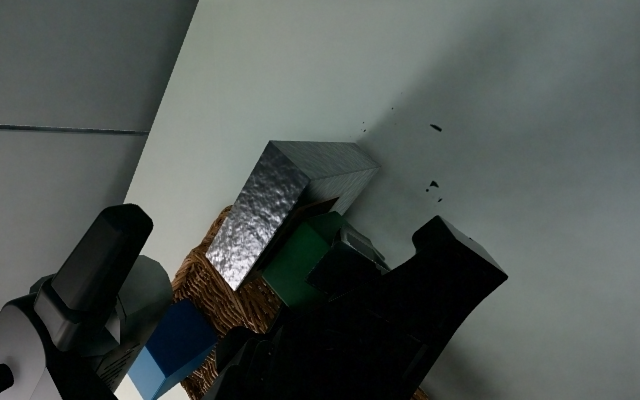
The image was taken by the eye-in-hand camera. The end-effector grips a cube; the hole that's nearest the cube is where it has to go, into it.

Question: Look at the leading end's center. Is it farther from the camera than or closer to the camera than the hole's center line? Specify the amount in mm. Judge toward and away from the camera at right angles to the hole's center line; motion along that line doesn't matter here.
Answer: Hard to tell from this view: somewhere between 1.0 mm farther and 13.0 mm farther. A closer look or another angle would help.

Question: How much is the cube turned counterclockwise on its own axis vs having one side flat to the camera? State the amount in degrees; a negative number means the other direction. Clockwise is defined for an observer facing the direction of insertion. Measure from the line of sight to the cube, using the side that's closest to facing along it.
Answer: 28.0

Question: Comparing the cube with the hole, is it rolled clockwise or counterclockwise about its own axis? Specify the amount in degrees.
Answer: 7.1° clockwise

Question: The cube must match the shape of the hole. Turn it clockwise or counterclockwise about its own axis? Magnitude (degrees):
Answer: 7.1° counterclockwise

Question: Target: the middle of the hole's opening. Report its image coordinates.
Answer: (300, 231)

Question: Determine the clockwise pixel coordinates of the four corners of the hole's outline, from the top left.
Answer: (298, 210), (340, 196), (301, 246), (255, 272)

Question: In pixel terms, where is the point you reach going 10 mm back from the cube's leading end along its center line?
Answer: (310, 250)

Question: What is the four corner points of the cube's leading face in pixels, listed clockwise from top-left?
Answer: (304, 218), (335, 209), (297, 255), (258, 274)

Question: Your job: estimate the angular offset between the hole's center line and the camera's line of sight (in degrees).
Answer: 76.2

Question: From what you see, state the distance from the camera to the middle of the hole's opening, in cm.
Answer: 19.0 cm

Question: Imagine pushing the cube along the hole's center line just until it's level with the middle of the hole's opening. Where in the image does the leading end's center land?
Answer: (298, 238)
